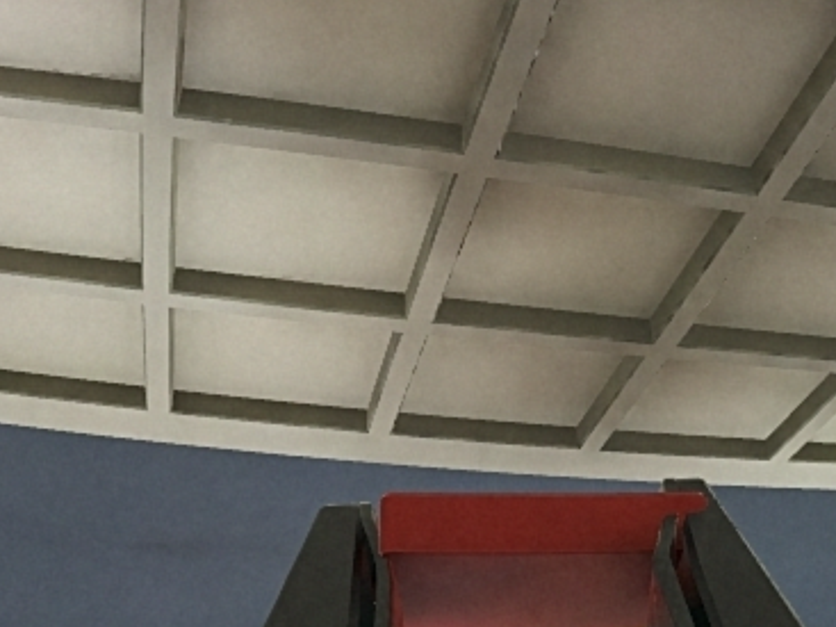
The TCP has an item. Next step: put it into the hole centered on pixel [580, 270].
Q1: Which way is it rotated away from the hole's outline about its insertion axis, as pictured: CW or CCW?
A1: CCW
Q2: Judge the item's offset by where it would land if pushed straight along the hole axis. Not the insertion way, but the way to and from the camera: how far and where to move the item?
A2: 9.3 mm farther from the camera
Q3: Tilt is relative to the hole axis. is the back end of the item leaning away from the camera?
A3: yes
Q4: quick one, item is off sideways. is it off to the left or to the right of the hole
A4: to the left
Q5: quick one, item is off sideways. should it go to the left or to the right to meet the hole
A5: to the right
